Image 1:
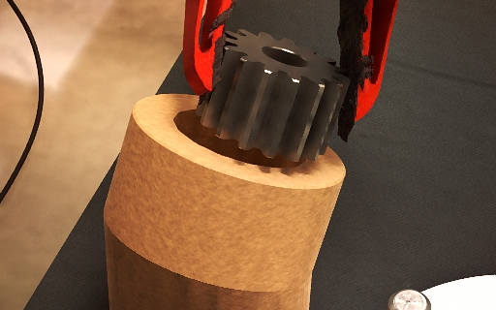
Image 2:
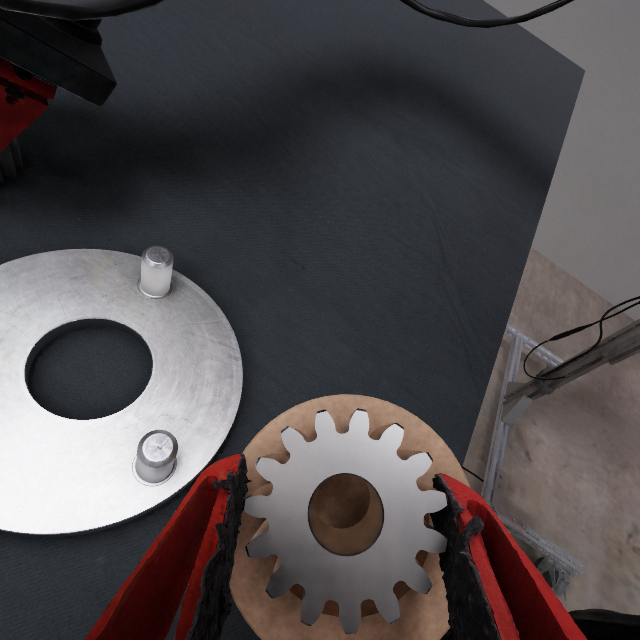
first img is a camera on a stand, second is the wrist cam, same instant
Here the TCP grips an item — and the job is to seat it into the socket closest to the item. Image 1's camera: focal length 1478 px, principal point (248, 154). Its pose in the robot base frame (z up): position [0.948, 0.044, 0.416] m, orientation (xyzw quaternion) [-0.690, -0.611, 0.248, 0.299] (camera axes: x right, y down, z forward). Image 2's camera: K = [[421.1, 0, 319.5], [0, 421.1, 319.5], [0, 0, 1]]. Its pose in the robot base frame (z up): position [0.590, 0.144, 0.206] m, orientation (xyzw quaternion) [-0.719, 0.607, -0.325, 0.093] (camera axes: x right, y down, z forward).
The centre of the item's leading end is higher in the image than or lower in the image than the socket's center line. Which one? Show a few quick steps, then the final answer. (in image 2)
Leading end at (341, 496), socket at (348, 526)
Gap along the axis ≈ 6.1 mm
Pushed straight in, it lands at (340, 493)
Its miss has a component of 32.7 px up in the image
Scale that way ≈ 3.95 px/mm
Offset = 32.7 / 3.95 = 8.3 mm
Answer: higher
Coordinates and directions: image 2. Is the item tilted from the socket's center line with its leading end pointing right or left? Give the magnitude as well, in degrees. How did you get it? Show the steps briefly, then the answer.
Leading end at (341, 496)
20 mm back along its center line: (344, 509)
If it were straight, that would be at (345, 511)
The difference has a component of 0.4 px left
At about 4.63 px/mm, that's 0.4 / 4.63 = 0.1 mm
Its tail end leans asin(0.1 / 20) = 0° that way
Answer: 0°
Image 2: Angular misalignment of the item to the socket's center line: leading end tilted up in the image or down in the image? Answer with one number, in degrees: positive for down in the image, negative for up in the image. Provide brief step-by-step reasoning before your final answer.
Leading end at (341, 496)
20 mm back along its center line: (344, 509)
If it were straight, that would be at (345, 511)
The difference has a component of 2.5 px up in the image
At about 5.01 px/mm, that's 2.5 / 5.01 = 0.5 mm
Its tail end leans asin(0.5 / 20) = 1° that way, so its leading end points down in the image
Answer: 1
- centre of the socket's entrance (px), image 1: (240, 137)
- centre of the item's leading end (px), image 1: (260, 131)
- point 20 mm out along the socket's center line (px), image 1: (258, 79)
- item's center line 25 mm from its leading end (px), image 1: (284, 58)
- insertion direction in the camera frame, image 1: [-0.29, 0.90, 0.32]
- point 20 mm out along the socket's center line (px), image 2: (354, 546)
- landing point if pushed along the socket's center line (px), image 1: (254, 149)
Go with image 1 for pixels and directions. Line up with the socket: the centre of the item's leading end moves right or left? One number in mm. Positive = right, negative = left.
-5.4
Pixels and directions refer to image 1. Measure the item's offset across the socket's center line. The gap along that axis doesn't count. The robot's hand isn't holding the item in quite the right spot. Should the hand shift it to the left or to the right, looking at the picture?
It should shift it to the left.
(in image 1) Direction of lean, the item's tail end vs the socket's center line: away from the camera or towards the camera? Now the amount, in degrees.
towards, 1°
